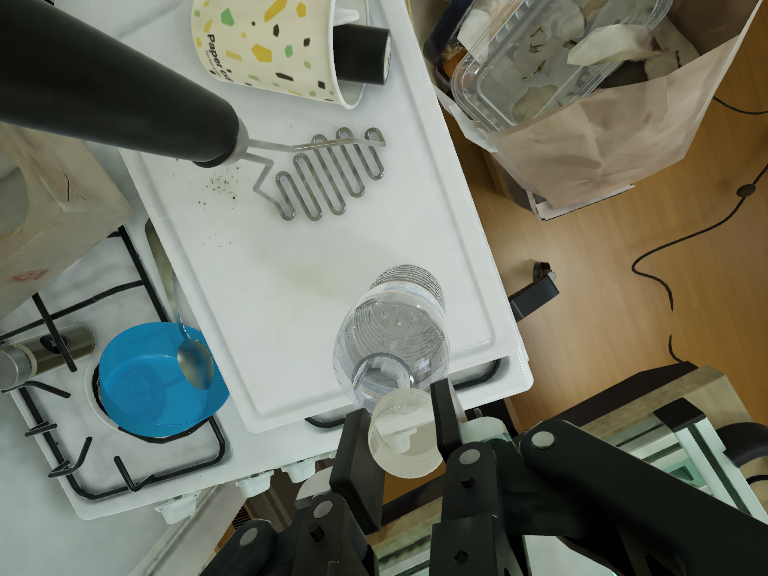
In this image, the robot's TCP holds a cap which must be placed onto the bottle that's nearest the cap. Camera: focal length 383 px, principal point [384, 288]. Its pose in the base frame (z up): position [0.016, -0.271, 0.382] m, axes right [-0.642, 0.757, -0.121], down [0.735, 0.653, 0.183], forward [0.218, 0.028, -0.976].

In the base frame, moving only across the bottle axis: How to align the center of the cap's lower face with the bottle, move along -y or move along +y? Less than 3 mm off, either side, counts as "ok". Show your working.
Move right ≈ -13.7 mm, along [-0.50, 0.87, 0.00]
Move to the far side ≈ 1.4 mm, along [0.87, 0.50, 0.00]
y: -13.7 × 0.87 + 1.4 × 0.5 = -11.2 mm
Final answer: -y
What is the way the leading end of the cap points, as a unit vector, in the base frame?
[0.05, 0.04, -1.00]
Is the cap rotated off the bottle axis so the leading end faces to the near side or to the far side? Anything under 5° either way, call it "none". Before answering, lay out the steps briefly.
Leading end at [409, 423]
10 mm back along its center line: [407, 437]
If it were straight, that would be at [407, 439]
The difference has a component of 1.7 px to the near side
At about 2.66 px/mm, that's 1.7 / 2.66 = 0.6 mm
Its back end leans asin(0.6 / 10) = 3° that way, so its leading end points to the far side
Final answer: none
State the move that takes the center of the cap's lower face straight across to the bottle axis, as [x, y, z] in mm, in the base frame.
[8.1, -11.1, 0.0]
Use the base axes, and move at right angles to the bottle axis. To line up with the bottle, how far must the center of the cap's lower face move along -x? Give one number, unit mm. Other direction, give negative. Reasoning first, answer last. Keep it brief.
Move right ≈ -13.7 mm, along [-0.50, 0.87, 0.00]
Move to the far side ≈ 1.4 mm, along [0.87, 0.50, 0.00]
x: -13.7 × -0.5 + 1.4 × 0.87 = 8.1 mm
Final answer: -8.1
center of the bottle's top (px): [379, 393]
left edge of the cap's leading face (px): [372, 415]
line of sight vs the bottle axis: 27°
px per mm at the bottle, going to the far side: 2.2
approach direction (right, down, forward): [0.12, -0.18, 0.98]
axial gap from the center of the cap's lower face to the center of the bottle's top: 20.4 mm
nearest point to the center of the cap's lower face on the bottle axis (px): [371, 418]
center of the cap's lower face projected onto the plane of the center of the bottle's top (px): [411, 398]
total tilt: 4°
